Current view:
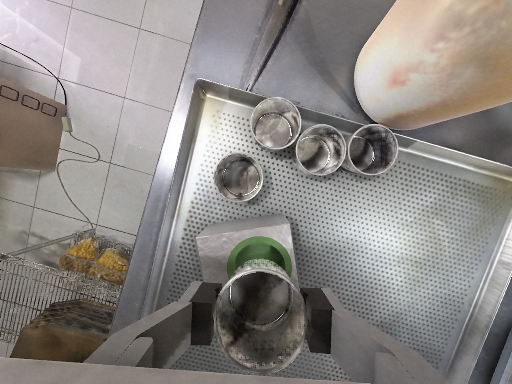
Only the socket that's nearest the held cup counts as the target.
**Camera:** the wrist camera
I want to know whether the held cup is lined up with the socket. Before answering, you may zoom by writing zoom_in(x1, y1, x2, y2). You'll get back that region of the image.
zoom_in(210, 190, 380, 360)
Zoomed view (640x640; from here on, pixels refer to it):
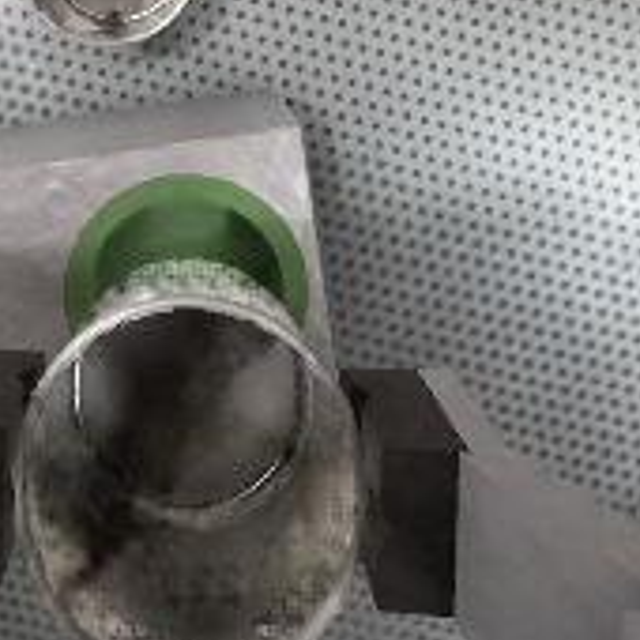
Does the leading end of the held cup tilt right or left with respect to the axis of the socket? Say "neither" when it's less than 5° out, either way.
neither
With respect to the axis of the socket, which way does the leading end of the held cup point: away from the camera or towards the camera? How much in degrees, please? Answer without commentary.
12° away
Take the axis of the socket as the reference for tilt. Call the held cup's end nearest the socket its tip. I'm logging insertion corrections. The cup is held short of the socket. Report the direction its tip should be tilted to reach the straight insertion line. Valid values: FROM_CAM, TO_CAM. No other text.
TO_CAM
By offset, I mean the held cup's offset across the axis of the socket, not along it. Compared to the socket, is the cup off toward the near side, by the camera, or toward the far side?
Toward the near side, 2.4 mm.
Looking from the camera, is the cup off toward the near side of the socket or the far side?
Near side
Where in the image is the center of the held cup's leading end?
(188, 382)
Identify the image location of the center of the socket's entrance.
(185, 293)
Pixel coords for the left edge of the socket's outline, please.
(87, 297)
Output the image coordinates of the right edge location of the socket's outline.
(284, 289)
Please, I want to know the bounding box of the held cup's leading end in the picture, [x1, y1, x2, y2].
[67, 256, 308, 516]
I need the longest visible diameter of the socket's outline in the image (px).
197
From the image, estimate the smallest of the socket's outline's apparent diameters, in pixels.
188
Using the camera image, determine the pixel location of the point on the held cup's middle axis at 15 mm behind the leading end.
(188, 441)
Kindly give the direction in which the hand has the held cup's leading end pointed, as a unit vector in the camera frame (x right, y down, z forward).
[0.02, 0.14, 0.99]
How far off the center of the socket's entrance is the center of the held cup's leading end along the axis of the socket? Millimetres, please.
28.7 mm
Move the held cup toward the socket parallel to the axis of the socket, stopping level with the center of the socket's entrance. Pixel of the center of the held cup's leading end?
(184, 282)
